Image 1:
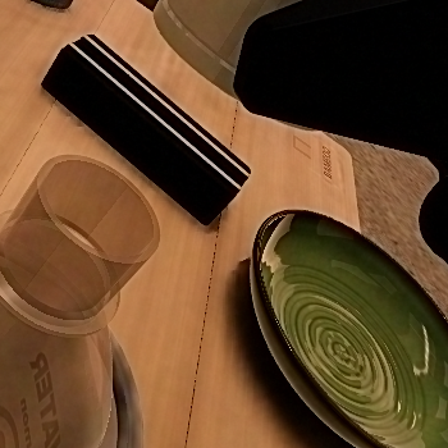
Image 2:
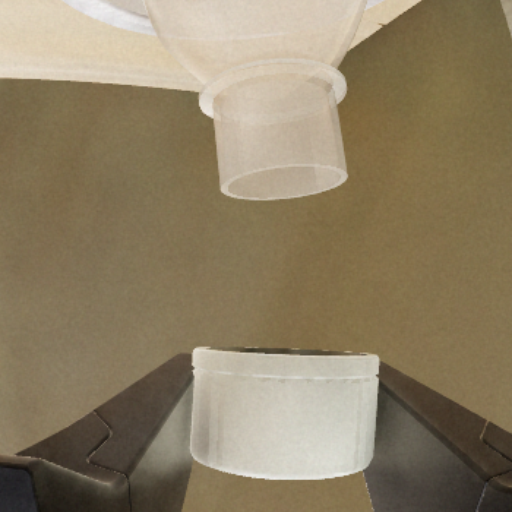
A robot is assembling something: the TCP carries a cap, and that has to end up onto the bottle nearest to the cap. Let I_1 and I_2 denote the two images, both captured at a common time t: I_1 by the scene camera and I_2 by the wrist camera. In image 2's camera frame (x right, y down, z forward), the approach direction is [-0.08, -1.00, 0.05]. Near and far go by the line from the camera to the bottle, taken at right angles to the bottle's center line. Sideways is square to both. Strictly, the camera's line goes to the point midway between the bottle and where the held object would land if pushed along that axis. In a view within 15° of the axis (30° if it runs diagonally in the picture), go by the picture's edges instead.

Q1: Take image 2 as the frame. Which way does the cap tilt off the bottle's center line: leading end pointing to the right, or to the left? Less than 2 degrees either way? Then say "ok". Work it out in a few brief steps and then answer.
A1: Leading end at (286, 351)
10 mm back along its center line: (283, 408)
If it were straight, that would be at (290, 408)
The difference has a component of 7.3 px to the left
At about 5.71 px/mm, that's 7.3 / 5.71 = 1.3 mm
Its rear end leans asin(1.3 / 10) = 7° that way, so its leading end points to the right
Final answer: right
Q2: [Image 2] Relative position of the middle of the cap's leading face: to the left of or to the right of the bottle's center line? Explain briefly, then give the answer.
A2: Leading end at (286, 351), bottle at (284, 184)
Gap along the axis ≈ 31.8 mm
Pushed straight on, it lands at (268, 173)
Its miss has a component of 14.2 px to the left
Scale that way ≈ 5.34 px/mm
Offset = 14.2 / 5.34 = 2.7 mm
Final answer: left
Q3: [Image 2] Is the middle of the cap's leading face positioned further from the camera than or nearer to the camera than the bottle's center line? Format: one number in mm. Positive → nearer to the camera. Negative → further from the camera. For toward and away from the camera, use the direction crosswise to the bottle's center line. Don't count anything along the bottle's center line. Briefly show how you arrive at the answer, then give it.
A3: Image 2: leading end at (286, 351), bottle at (284, 184)
Image 1: leading end at (242, 67), bottle at (101, 206)
Let g be the gap along the axis, d the offset away from image 2's camera, and s the offset to the right in image 2
s ≈ -2.7 mm
In image 2 it looks 28.5 mm out along the axis: 0.96 g + 0.27 d = 28.5
In image 1 it looks 4.0 mm across the axis (right is positive): -0.73 d + 0.68 s = 4.0
Solving: g = 31.9 mm, d = -8.0 mm
Final answer: 8.0
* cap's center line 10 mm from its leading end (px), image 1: (282, 8)
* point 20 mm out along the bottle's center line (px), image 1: (165, 123)
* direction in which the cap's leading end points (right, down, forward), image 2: [0.04, -1.00, 0.03]
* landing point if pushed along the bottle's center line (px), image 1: (132, 201)
